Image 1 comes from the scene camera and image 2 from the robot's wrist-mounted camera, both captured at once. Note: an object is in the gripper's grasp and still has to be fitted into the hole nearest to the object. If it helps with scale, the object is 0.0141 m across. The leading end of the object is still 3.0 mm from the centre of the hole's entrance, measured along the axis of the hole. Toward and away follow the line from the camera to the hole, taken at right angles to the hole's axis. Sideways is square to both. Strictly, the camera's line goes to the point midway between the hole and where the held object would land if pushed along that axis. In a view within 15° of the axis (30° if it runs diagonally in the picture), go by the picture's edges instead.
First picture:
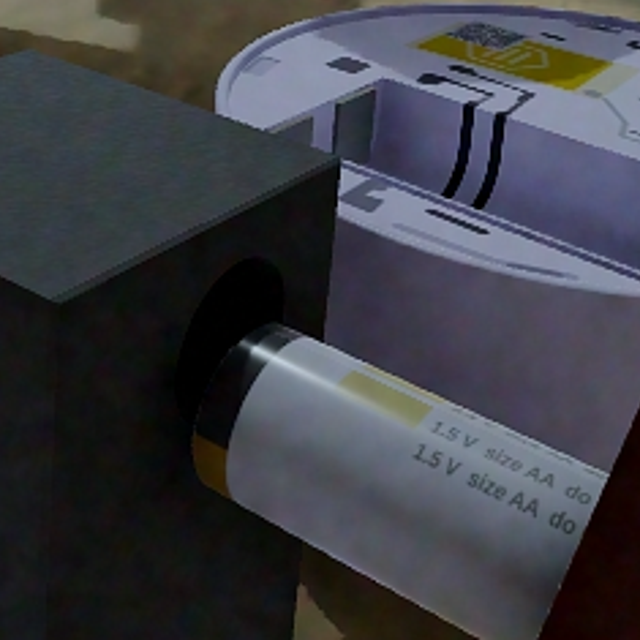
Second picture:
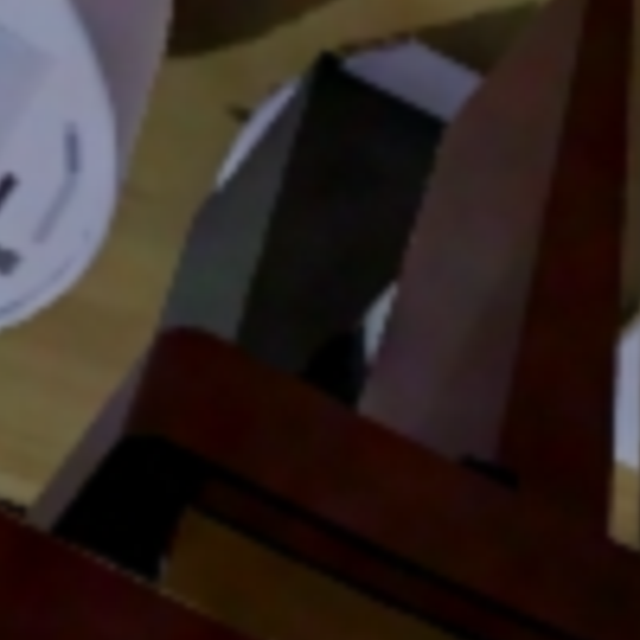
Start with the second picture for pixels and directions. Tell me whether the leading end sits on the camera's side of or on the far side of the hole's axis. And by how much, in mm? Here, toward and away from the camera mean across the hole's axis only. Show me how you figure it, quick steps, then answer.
The second picture: leading end at (409, 368), hole at (370, 398)
The first picture: leading end at (241, 401), hole at (232, 342)
Let g be the gap along the axis, d the offset away from the second picture's camera, and s the offset downward in the second picture
s ≈ 0.3 mm
In the second picture it looks 5.0 mm out along the axis: 0.6 g + 0.8 d = 5.0
In the first picture it looks 2.6 mm out along the axis: 0.87 g + 0.05 d - 0.49 s = 2.6
Solving: g = 2.9 mm, d = 4.1 mm
Answer: 4.1 mm to the far side
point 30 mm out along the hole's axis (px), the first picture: (561, 495)
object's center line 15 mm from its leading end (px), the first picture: (398, 481)
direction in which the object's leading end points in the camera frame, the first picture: [-0.81, -0.24, 0.53]
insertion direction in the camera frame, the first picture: [-0.81, -0.22, 0.55]
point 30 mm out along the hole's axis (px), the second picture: (524, 260)
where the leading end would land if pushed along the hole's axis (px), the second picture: (396, 380)
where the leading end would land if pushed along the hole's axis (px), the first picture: (213, 388)

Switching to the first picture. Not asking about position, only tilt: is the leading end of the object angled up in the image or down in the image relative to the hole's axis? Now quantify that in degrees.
1° up

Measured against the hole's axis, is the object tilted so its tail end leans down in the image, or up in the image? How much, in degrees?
1° down
